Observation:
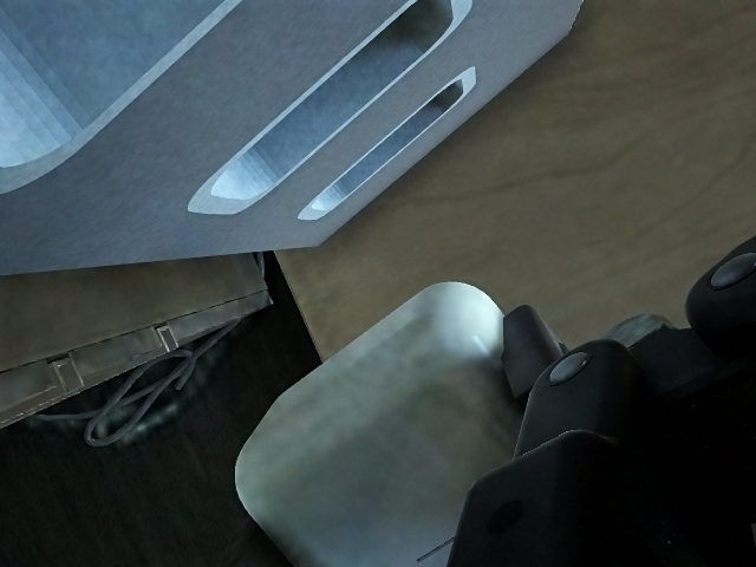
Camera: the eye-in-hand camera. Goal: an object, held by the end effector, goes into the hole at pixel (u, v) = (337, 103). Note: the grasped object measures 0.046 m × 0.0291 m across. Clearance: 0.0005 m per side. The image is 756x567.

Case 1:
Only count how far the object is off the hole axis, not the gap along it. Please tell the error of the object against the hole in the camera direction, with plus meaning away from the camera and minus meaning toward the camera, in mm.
-4.5 mm

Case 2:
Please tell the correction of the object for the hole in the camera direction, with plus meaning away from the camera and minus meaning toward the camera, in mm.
+4.5 mm

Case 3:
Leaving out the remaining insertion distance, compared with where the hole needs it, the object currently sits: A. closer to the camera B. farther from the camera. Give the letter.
A

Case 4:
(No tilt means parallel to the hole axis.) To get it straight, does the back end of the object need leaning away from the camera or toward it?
Toward the camera

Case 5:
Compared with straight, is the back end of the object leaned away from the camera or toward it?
Away from the camera

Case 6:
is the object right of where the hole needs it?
no

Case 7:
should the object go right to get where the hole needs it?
yes
